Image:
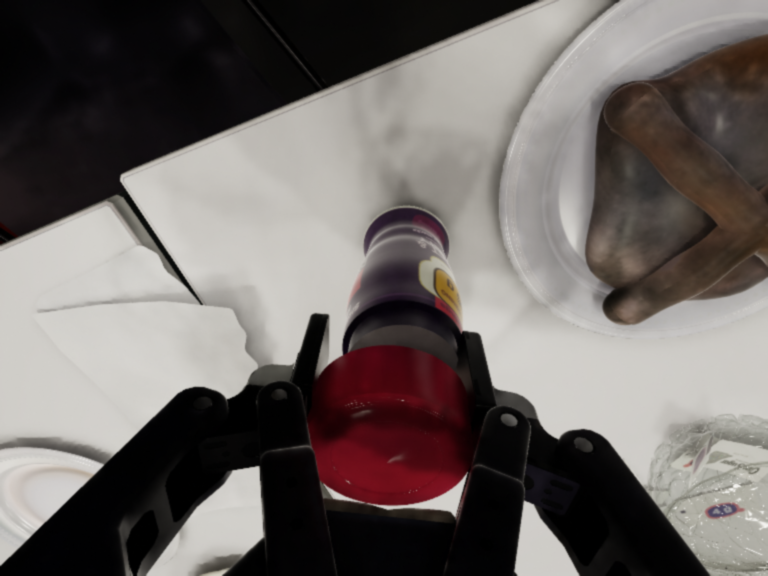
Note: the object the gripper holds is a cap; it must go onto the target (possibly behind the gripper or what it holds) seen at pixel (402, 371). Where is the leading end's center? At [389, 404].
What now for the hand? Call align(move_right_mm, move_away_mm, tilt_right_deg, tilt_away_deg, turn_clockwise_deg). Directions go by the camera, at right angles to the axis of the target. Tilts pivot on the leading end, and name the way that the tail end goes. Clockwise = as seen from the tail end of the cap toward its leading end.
align(3.9, 2.6, 0, -2, 0)
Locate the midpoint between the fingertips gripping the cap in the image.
[394, 337]
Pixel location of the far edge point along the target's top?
[400, 413]
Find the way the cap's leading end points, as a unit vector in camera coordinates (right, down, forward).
[0.05, -0.53, 0.84]
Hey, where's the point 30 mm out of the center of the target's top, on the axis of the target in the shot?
[400, 436]
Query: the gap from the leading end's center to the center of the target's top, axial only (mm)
19.1 mm
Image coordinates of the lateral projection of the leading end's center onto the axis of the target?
[401, 410]
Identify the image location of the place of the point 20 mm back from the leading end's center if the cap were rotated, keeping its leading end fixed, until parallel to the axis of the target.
[386, 454]
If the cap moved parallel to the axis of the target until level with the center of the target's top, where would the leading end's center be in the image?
[392, 365]
